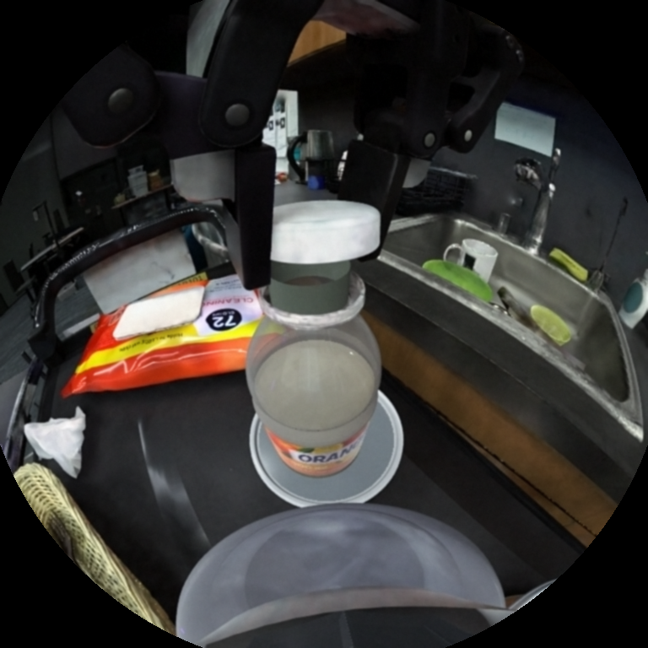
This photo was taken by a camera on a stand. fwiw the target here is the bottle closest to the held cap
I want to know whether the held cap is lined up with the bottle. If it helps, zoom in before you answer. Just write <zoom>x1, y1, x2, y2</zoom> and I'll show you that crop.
<zoom>130, 140, 390, 400</zoom>
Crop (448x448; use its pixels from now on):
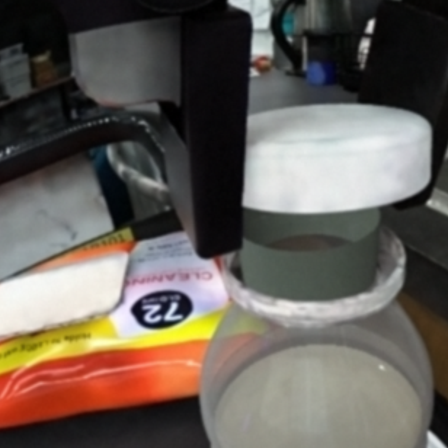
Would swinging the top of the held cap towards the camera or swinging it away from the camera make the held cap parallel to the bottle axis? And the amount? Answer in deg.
Towards, 3°
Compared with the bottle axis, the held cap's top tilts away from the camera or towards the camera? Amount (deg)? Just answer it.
Away, 3°
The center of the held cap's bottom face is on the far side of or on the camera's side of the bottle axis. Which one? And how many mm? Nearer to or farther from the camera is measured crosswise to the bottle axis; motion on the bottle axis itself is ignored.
Camera's side, 1.5 mm
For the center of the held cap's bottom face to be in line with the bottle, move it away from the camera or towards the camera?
Away
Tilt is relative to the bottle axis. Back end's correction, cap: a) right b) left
a
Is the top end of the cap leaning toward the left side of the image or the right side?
Left side
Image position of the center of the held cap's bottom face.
x=322, y=173
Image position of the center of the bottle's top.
x=312, y=246
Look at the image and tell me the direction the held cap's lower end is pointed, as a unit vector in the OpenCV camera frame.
[0.05, 0.79, 0.61]
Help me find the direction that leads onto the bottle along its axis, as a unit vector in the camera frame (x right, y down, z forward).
[0.01, 0.75, 0.66]
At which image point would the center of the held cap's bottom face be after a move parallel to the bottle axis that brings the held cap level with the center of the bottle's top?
x=324, y=249
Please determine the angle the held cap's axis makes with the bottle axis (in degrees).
4°
